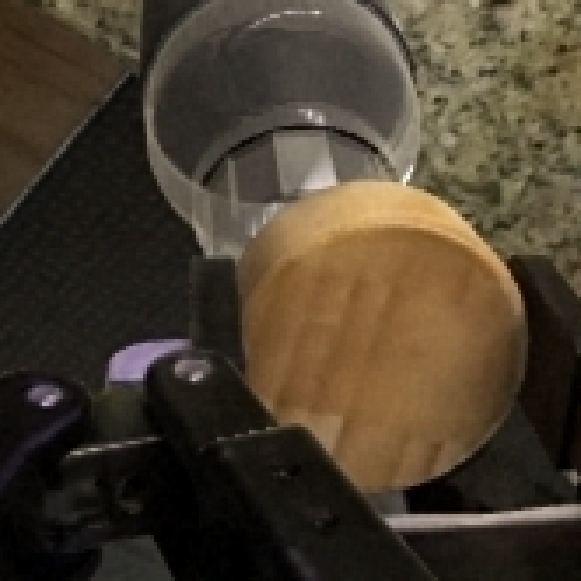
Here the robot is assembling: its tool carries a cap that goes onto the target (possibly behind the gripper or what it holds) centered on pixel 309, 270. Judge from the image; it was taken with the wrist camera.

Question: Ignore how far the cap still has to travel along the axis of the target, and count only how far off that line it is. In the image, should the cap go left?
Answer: Yes

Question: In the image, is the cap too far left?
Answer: No

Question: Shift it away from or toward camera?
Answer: Away

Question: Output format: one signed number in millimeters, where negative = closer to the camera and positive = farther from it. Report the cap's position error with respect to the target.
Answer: -9

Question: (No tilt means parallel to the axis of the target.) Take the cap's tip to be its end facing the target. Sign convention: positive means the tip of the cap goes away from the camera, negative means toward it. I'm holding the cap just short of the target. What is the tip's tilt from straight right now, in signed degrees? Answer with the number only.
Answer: 22

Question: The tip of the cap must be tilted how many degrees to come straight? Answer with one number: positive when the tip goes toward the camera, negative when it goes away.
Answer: +22°

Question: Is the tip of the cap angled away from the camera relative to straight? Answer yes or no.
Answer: yes

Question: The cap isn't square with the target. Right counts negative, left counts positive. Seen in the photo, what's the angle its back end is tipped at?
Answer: -3°
